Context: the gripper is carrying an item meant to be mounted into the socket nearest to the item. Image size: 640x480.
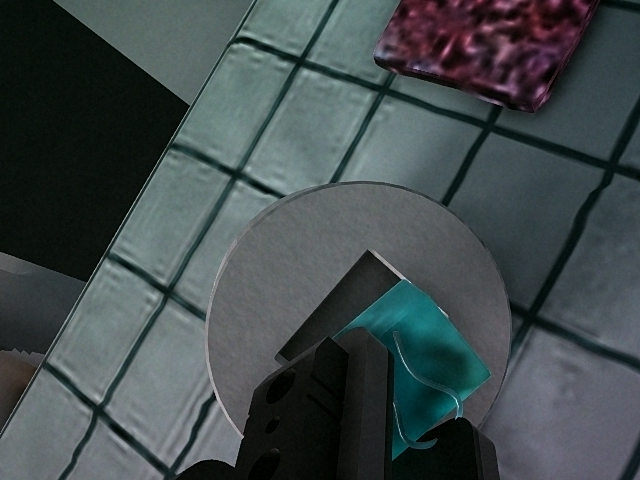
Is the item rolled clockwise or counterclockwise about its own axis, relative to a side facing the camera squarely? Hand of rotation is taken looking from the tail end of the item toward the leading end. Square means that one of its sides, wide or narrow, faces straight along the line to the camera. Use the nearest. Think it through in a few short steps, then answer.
Across its leading end, its midline runs from [323, 399] to [428, 311]
Square to the camera, that would run from [325, 401] to [426, 308]
So it's rolled about 3° clockwise
So: Clockwise
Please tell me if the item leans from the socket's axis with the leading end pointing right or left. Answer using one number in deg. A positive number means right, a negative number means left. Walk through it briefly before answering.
Leading end at [376, 354]
20 mm back along its center line: [410, 392]
If it were straight, that would be at [397, 379]
The difference has a component of 13.4 px right
At about 5.51 px/mm, that's 13.4 / 5.51 = 2.4 mm
Its tail end leans asin(2.4 / 20) = 7° that way, so its leading end points left
So: -7
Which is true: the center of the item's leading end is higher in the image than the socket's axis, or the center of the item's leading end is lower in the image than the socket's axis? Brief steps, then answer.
Leading end at [376, 354], socket at [362, 337]
Gap along the axis ≈ 9.5 mm
Pushed straight in, it lands at [368, 345]
Its miss has a component of 8.2 px down in the image
Scale that way ≈ 4.55 px/mm
Offset = 8.2 / 4.55 = 1.8 mm
So: Lower
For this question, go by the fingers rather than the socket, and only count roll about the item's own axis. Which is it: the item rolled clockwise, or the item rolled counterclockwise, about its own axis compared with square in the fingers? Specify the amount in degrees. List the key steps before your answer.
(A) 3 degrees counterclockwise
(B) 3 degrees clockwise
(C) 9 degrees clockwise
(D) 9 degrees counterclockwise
Across its leading end, its midline runs from [323, 399] to [428, 311]
Square in the fingers, that would run from [330, 405] to [422, 304]
So it's rolled about 9° clockwise
So: C
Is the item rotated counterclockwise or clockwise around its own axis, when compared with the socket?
Clockwise
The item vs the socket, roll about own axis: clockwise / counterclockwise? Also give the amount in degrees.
Clockwise, 10 degrees
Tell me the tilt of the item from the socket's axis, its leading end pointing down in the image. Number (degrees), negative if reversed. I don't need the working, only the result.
-7
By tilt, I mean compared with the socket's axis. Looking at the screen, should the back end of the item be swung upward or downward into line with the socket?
upward
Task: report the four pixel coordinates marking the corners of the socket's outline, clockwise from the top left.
[369, 246], [449, 316], [355, 427], [272, 358]
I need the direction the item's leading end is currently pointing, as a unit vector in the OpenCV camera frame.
[-0.23, -0.19, 0.95]
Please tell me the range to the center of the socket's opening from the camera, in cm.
16.0 cm
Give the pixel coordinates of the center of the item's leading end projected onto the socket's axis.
[370, 346]
